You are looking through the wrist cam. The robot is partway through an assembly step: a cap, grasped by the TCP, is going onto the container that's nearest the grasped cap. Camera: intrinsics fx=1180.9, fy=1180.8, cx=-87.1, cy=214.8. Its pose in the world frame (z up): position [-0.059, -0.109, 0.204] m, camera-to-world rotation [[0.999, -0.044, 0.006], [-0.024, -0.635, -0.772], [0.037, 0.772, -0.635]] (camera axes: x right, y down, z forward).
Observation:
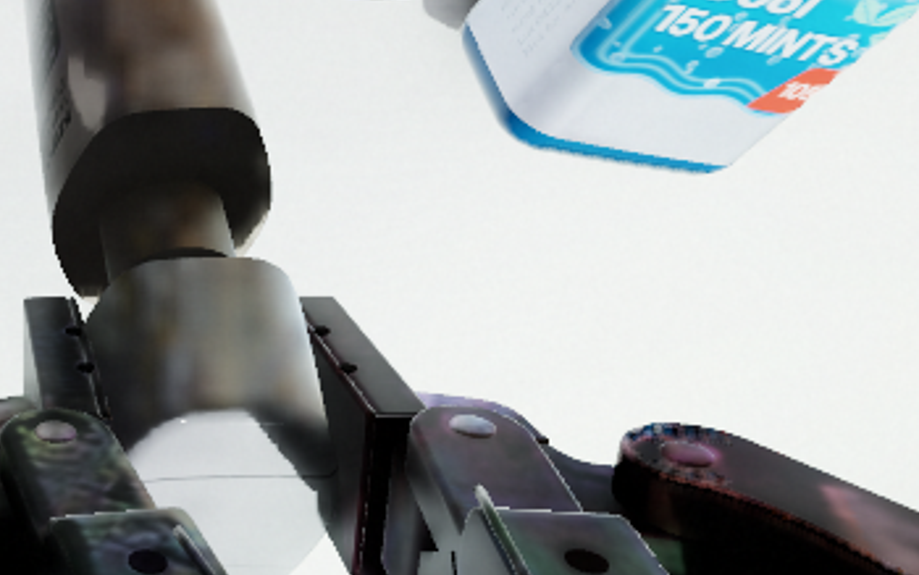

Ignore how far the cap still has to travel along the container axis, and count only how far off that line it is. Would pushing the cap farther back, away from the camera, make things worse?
Yes
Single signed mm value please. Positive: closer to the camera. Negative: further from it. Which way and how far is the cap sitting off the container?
-2.0
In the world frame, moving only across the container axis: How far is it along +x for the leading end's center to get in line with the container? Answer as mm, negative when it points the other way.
1.0
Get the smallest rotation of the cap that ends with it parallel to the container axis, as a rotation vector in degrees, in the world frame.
[5, 2, 0]
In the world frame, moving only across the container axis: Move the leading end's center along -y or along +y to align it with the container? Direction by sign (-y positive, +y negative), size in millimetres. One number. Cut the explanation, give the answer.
-2.4
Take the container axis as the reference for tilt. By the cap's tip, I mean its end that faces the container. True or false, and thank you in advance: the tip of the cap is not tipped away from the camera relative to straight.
False
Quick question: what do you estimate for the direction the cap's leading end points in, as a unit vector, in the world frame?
[0.04, -0.09, -1.00]
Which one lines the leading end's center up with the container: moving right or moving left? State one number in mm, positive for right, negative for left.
1.6
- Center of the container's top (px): (177, 287)
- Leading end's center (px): (183, 370)
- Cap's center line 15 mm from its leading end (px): (203, 466)
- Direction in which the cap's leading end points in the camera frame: [0.00, -0.71, 0.70]
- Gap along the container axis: 12.0 mm
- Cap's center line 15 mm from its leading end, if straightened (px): (205, 471)
